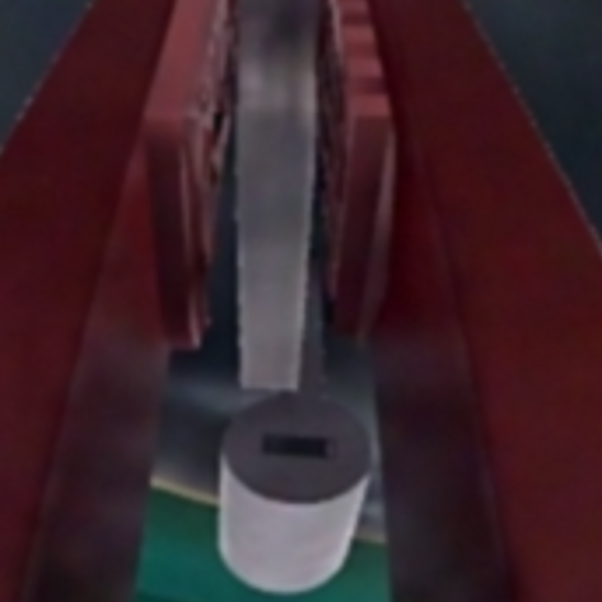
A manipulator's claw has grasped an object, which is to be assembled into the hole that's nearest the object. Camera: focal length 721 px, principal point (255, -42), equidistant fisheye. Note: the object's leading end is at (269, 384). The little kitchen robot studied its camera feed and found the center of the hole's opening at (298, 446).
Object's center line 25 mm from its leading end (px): (274, 263)
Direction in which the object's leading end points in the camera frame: [-0.02, 0.96, 0.28]
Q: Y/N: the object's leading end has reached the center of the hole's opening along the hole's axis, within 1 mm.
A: No
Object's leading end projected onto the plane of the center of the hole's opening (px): (264, 432)
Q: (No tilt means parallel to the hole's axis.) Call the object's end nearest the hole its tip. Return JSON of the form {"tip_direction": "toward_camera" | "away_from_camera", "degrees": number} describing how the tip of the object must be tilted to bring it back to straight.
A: {"tip_direction": "toward_camera", "degrees": 2}
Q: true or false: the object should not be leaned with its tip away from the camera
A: true
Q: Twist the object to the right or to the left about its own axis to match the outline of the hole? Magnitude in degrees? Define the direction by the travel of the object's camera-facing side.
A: Left, 1°
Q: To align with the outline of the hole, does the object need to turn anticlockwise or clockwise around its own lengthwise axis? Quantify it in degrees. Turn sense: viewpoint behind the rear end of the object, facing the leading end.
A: Clockwise, 1°
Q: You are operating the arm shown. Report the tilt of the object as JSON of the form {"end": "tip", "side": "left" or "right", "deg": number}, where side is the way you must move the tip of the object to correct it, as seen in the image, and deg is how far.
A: {"end": "tip", "side": "left", "deg": 2}
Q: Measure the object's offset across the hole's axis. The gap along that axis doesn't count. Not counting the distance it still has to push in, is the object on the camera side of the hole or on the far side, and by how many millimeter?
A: On the far side, 2.2 mm.
